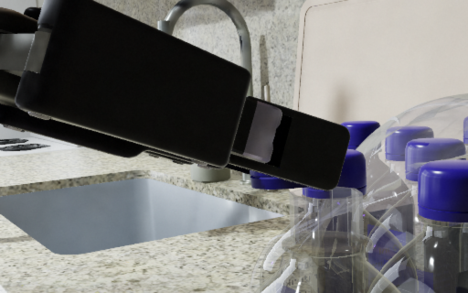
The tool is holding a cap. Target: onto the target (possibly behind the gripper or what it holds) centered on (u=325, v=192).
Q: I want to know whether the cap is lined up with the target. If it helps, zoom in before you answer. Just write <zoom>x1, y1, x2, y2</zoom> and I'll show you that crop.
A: <zoom>150, 40, 390, 280</zoom>
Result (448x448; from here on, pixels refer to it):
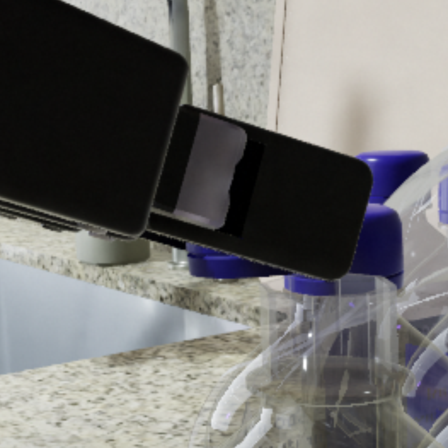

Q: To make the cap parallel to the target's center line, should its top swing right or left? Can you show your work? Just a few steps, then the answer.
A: Lower end at x=270, y=266
10 mm back along its center line: x=265, y=213
If it were straight, that would be at x=268, y=213
The difference has a component of 2.8 px left
At about 5.36 px/mm, that's 2.8 / 5.36 = 0.5 mm
Its top leans asin(0.5 / 10) = 3° that way, so its lower end points right
=> right

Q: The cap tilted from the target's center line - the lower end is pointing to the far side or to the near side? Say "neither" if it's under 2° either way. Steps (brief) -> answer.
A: If it were straight, the cap would be seen about 80° from end-on
It's seen about 84° from end-on
Its top leans 84 - 80 = 4° to the far side, so its lower end points to the near side
=> near side

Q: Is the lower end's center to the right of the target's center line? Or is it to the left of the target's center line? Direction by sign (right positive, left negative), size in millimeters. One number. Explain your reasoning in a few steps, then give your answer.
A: Lower end at x=270, y=266, target at x=326, y=284
Gap along the axis ≈ 3.5 mm
Pushed straight on, it lands at x=271, y=285
Its miss has a component of 55.6 px left
Scale that way ≈ 5.37 px/mm
Offset = 55.6 / 5.37 = 10.4 mm
=> -10.4

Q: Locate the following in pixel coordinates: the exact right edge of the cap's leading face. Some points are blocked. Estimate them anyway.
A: x=353, y=260

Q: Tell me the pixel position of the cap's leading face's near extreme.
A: x=268, y=276

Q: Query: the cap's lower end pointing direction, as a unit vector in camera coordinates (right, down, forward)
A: [0.09, 0.99, 0.05]

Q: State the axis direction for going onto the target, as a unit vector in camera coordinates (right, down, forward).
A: [0.04, 0.99, 0.11]
